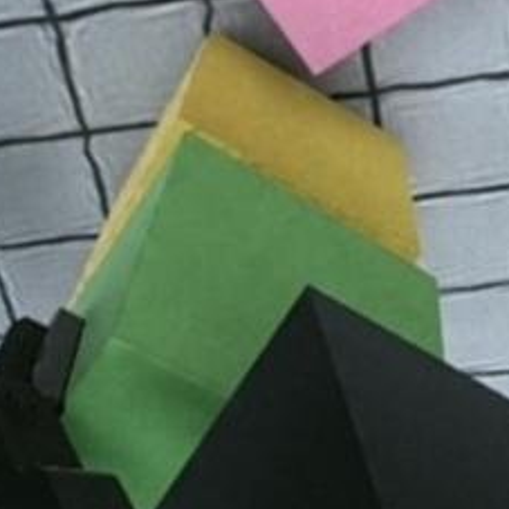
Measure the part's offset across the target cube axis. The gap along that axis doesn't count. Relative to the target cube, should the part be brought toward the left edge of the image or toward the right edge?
It should be brought toward the left edge.
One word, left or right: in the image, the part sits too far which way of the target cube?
right
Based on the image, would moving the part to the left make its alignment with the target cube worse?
No
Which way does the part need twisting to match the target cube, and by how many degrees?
Counterclockwise, 2°
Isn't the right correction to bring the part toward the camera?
No
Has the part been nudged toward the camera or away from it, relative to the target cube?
Toward it
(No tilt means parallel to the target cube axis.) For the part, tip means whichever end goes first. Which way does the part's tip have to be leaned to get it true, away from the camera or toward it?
Away
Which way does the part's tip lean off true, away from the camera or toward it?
Toward
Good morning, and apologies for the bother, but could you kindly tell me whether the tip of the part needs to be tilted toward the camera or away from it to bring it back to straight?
Away
